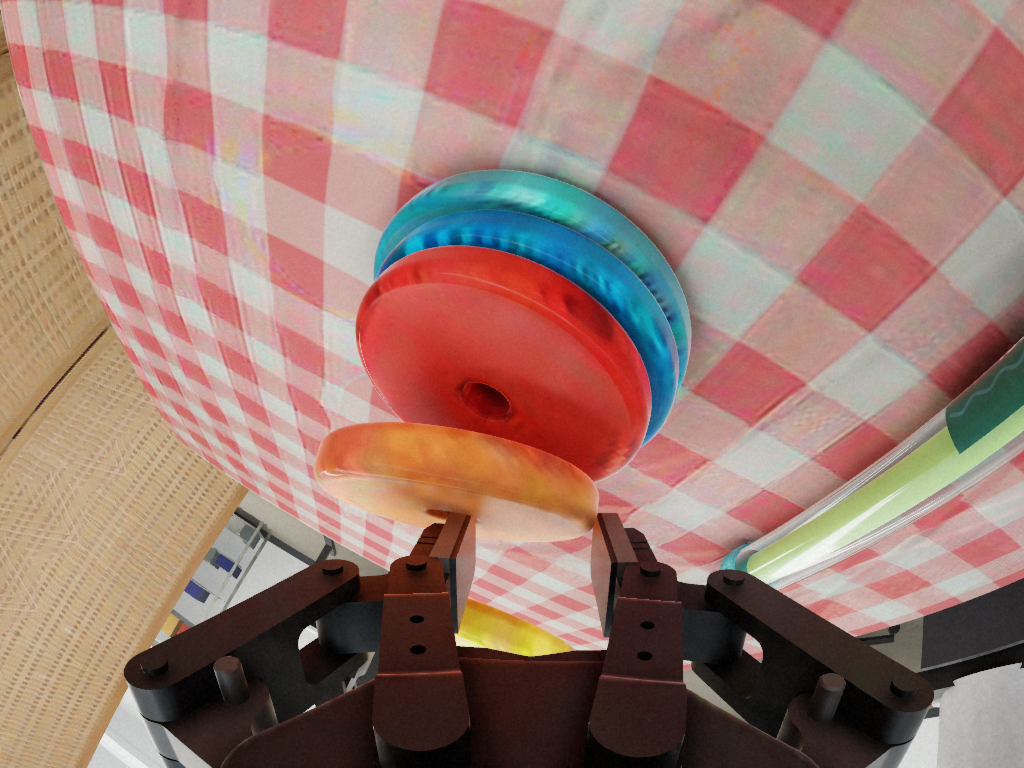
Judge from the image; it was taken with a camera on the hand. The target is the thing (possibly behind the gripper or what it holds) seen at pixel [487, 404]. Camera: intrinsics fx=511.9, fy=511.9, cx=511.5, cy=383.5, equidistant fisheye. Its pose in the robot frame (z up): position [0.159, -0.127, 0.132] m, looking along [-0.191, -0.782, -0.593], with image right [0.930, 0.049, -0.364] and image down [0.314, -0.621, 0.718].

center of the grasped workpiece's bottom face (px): (459, 471)
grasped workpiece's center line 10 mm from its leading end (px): (453, 501)
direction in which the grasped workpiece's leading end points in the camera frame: [0.14, -0.89, 0.42]
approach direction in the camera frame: [0.36, -0.72, 0.59]
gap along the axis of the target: 18.2 mm
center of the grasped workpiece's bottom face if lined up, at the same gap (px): (463, 450)
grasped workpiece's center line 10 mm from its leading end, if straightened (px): (445, 497)
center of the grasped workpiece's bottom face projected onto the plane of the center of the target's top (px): (482, 426)

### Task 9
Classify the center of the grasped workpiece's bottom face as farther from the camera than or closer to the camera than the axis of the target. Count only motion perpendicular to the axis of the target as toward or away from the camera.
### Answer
farther

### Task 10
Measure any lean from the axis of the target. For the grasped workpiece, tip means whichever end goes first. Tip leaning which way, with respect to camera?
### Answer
Toward the camera.

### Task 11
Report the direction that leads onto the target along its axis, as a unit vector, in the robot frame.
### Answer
[0.00, 0.00, -1.00]

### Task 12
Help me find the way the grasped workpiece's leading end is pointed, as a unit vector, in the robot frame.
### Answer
[-0.23, 0.23, -0.95]

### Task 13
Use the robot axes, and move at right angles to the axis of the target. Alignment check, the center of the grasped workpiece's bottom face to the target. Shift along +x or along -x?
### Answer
+x
